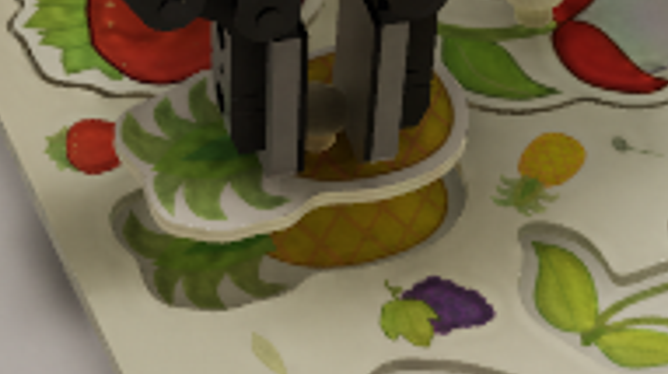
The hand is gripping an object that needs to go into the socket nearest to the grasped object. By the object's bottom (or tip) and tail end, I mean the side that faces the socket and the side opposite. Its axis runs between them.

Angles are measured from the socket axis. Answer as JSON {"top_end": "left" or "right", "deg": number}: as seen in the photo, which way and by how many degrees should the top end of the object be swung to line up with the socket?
{"top_end": "left", "deg": 5.1}

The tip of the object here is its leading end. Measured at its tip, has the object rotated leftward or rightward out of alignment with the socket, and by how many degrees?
Leftward, 5.1°

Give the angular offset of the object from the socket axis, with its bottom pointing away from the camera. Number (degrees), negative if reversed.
4.6
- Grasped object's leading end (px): [297, 139]
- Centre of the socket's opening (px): [295, 213]
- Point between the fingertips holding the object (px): [319, 109]
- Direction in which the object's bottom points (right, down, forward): [-0.13, 0.62, 0.78]
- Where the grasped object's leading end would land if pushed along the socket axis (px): [299, 212]
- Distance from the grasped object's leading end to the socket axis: 1 mm
